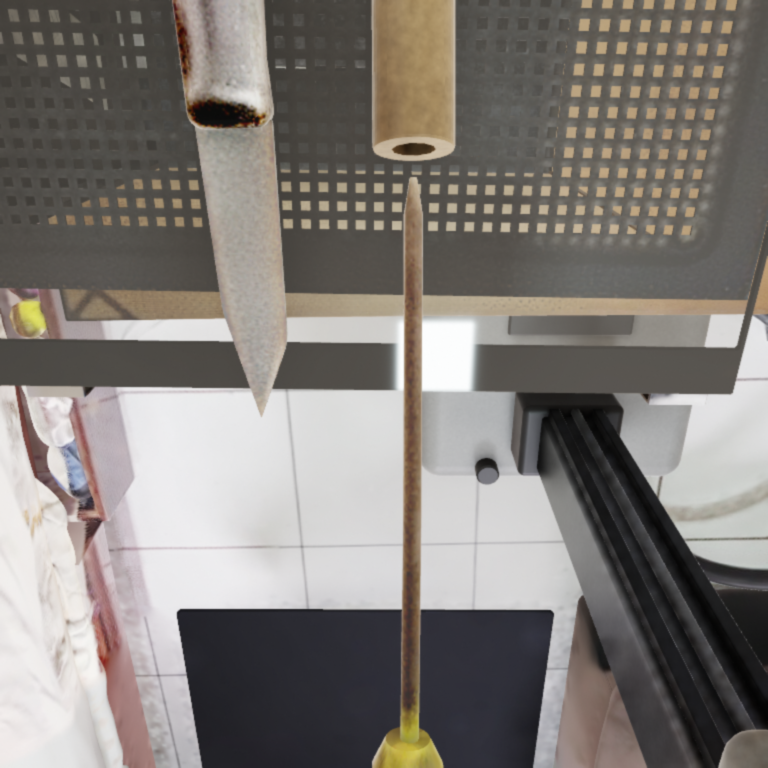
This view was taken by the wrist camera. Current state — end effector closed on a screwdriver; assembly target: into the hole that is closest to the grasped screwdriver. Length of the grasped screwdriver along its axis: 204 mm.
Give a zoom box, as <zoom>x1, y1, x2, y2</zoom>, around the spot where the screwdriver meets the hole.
<zoom>300, 90, 490, 280</zoom>
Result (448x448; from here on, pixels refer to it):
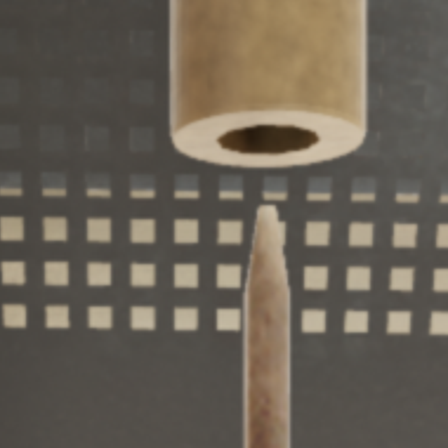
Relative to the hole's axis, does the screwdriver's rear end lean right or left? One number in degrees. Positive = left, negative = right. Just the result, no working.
1
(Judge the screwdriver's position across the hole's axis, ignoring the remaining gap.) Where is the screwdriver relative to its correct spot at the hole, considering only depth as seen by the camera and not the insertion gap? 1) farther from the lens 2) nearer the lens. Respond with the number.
2
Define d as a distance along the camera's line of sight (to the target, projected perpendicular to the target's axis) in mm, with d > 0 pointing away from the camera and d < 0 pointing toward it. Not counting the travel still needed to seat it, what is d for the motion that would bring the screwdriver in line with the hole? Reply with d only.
8.2
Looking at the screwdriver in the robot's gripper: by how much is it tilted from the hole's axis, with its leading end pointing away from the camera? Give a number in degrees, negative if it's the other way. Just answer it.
0
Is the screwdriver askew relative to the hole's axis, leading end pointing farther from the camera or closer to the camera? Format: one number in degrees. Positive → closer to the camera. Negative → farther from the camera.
0
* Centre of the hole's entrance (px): (268, 140)
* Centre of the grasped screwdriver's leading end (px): (267, 207)
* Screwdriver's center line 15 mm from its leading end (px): (266, 369)
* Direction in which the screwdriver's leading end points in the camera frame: [0.01, -1.00, -0.04]
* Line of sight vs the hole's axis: 74 degrees
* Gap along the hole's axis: 8.5 mm
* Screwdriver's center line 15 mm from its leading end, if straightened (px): (267, 369)
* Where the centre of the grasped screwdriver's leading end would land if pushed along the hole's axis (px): (267, 114)
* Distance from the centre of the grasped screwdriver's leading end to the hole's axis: 8.2 mm
